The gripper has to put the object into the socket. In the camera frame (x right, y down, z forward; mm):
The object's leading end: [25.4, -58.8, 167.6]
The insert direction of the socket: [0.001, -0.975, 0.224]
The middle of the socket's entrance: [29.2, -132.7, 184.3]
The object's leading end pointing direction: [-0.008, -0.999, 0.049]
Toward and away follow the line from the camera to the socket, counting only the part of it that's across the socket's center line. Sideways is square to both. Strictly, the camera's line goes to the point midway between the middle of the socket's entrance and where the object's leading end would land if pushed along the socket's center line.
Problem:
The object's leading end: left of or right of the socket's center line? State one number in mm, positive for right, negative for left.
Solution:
-3.7

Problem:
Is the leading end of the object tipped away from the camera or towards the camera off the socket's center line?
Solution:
Towards

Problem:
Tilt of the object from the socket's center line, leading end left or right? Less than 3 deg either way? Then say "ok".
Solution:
ok
